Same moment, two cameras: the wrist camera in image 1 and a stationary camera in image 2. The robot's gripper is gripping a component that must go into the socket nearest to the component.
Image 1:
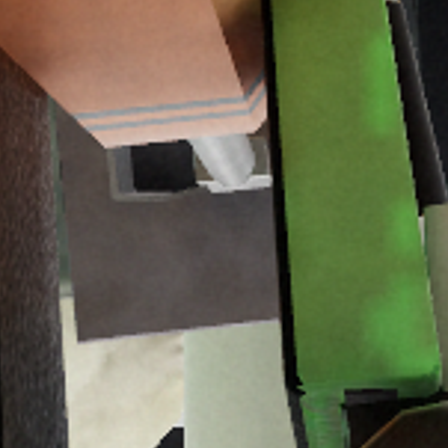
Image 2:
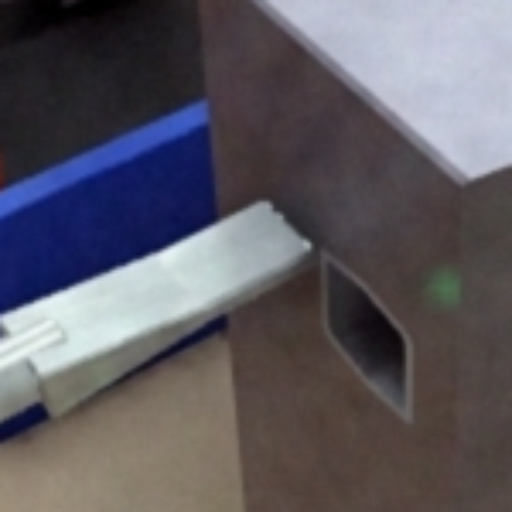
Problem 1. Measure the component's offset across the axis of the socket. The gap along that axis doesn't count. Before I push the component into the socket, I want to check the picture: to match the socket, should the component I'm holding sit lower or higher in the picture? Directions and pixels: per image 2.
lower

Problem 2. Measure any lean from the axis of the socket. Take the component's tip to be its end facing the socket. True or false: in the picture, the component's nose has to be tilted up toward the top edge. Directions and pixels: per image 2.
False

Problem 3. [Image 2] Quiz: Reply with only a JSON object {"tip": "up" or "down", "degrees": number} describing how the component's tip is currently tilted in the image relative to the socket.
{"tip": "up", "degrees": 5.9}

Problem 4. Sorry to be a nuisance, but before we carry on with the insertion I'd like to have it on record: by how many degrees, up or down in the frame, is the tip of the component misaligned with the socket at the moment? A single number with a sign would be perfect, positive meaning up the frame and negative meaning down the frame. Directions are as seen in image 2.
+5.9°

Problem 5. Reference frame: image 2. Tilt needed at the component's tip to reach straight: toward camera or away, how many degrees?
Away, 3.8°

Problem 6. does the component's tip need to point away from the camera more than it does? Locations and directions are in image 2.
yes

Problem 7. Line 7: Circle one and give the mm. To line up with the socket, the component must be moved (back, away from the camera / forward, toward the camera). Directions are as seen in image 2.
Forward, toward the camera, 5.2 mm
